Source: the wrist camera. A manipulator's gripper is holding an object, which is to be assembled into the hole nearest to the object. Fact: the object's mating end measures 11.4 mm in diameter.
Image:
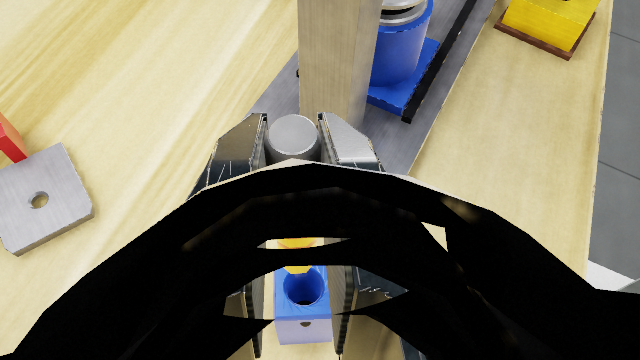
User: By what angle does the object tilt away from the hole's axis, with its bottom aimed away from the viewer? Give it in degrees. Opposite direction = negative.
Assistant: -1

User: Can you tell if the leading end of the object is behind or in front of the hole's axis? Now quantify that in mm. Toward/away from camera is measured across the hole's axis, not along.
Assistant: 0.0 mm
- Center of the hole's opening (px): [303, 286]
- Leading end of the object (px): [297, 256]
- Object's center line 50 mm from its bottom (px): [293, 175]
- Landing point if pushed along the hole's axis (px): [298, 286]
